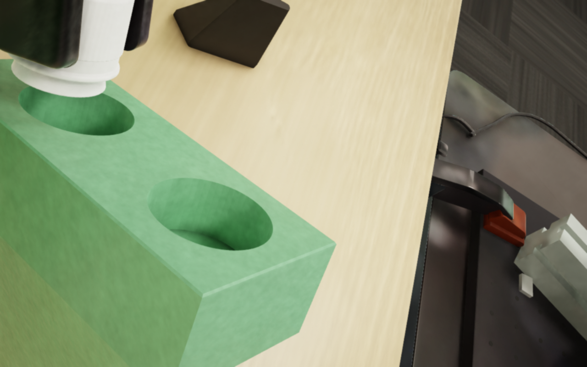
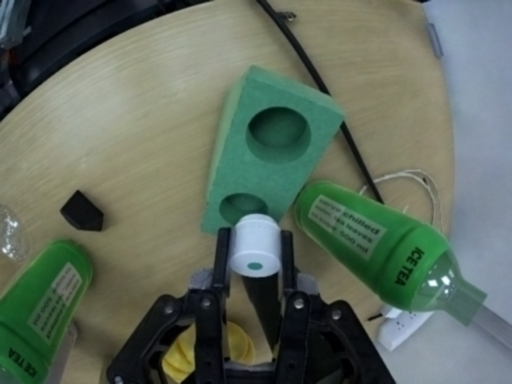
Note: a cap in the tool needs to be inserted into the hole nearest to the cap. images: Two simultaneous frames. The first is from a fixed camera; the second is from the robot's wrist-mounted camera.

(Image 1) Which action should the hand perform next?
Shift the cap 7 mm right and 7 mm to the far side. Then guide it straight in.
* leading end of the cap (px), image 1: [59, 76]
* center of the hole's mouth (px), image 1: [78, 108]
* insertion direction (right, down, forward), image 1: [-0.32, 0.85, 0.42]
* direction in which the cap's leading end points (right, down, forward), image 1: [-0.32, 0.85, 0.42]
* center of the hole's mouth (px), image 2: [243, 211]
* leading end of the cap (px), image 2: [257, 227]
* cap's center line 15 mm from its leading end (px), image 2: [256, 246]
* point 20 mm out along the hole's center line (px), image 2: [240, 235]
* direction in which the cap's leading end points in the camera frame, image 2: [0.05, -0.66, 0.75]
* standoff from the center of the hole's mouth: 11 mm
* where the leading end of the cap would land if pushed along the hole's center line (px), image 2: [258, 214]
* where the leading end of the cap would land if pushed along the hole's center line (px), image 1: [52, 112]

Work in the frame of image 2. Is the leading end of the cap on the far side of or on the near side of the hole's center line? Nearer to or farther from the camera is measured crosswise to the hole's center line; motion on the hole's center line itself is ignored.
far side

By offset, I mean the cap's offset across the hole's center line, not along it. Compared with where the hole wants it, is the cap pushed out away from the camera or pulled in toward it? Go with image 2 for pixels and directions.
Pushed out
